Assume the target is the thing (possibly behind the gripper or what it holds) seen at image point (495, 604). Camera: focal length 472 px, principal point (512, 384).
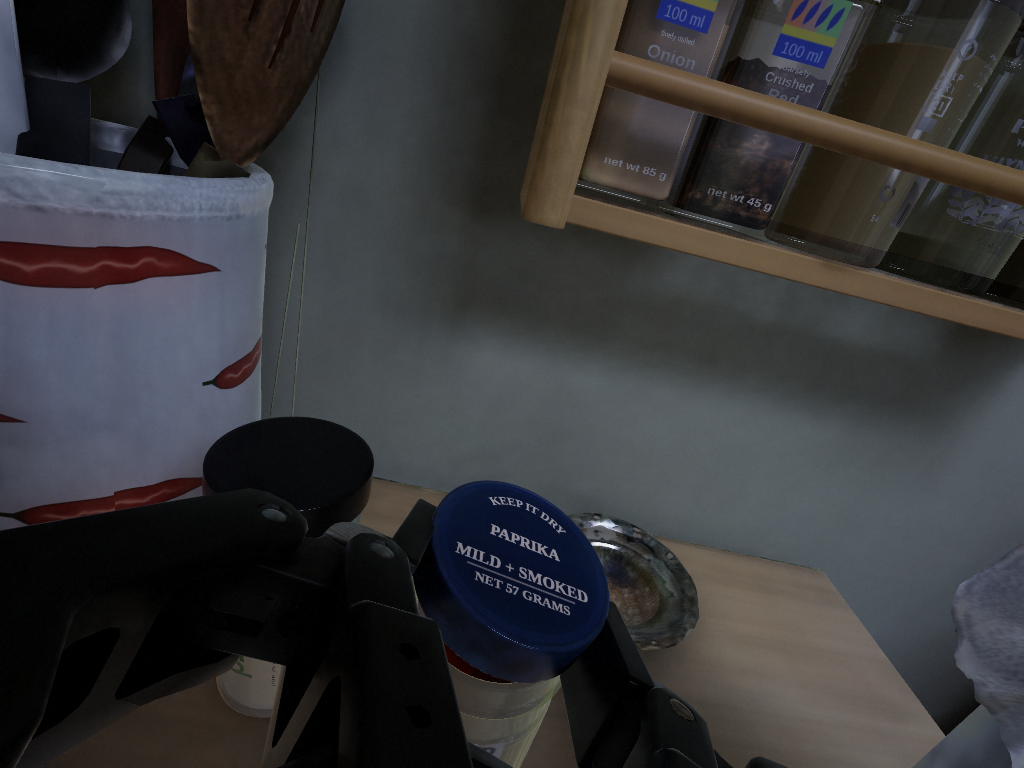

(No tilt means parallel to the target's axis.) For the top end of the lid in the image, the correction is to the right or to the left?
left

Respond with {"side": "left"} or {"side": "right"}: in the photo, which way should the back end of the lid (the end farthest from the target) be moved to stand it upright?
{"side": "left"}

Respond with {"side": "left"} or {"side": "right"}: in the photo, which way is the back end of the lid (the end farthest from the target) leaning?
{"side": "right"}

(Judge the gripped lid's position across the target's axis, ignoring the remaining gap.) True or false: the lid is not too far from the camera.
False

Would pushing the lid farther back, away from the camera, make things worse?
Yes

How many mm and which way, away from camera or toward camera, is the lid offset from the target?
0.9 mm away from the camera.
